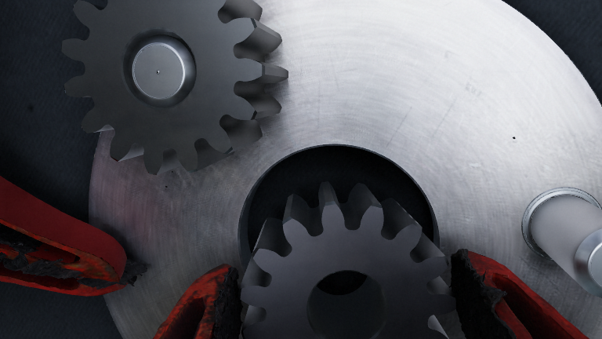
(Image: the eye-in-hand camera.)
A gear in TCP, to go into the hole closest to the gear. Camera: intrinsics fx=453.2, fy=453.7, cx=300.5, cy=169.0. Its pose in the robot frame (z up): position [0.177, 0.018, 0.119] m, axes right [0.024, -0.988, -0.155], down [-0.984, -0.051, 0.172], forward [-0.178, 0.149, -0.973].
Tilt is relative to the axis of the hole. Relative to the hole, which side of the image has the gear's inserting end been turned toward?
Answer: Left
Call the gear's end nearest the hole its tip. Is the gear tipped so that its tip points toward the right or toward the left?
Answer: Its tip points toward the left.
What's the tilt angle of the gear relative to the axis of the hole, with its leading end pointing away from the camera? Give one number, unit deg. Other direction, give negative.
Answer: 4.3
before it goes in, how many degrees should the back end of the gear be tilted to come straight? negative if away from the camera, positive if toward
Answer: -4.3°
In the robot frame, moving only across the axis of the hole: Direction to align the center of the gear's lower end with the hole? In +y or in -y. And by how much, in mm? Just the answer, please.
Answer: +y, 1.4 mm
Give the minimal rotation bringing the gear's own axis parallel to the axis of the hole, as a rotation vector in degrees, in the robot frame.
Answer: [-8, -3, 0]
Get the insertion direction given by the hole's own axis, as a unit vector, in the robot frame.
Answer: [0.00, 0.00, -1.00]
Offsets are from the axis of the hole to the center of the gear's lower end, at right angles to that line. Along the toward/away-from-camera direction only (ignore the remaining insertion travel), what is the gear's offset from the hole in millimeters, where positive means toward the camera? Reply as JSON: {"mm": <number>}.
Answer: {"mm": -3.7}
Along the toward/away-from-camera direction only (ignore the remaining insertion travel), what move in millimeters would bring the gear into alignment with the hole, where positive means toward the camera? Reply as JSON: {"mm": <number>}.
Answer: {"mm": 3.7}
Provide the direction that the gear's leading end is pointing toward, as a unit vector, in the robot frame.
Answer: [-0.05, 0.14, -0.99]
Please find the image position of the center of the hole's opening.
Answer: (334, 244)
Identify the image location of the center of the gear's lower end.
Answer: (338, 265)
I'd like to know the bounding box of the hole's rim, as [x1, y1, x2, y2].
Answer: [240, 146, 437, 336]
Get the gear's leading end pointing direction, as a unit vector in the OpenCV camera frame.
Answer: [0.01, -0.13, 0.99]
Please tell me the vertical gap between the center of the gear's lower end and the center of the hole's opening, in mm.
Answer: 4.0 mm
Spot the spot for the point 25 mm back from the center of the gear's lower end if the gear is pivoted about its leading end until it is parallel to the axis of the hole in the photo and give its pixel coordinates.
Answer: (328, 314)
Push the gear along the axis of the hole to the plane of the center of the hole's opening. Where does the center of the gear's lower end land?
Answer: (339, 259)
